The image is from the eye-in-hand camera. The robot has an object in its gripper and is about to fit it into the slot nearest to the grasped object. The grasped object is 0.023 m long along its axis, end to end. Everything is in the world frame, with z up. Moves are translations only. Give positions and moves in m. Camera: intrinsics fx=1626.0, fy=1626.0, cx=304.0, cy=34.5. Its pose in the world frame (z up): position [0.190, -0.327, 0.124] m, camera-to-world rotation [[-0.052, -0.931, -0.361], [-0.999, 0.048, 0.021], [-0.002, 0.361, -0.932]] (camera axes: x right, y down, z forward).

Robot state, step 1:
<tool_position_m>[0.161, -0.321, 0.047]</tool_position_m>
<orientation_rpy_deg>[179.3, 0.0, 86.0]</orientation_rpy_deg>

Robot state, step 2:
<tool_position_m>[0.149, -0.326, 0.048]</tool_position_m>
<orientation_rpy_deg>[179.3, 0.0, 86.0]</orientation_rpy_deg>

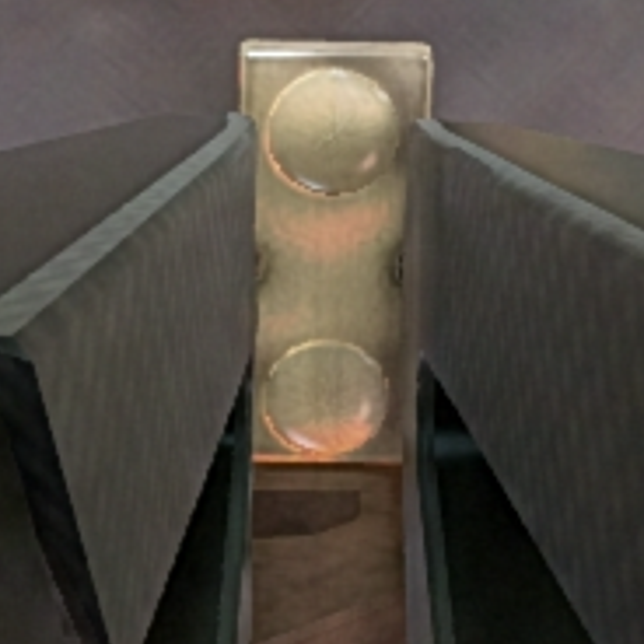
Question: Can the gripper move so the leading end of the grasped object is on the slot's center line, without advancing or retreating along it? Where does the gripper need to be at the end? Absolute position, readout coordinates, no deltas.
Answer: [0.149, -0.322, 0.051]
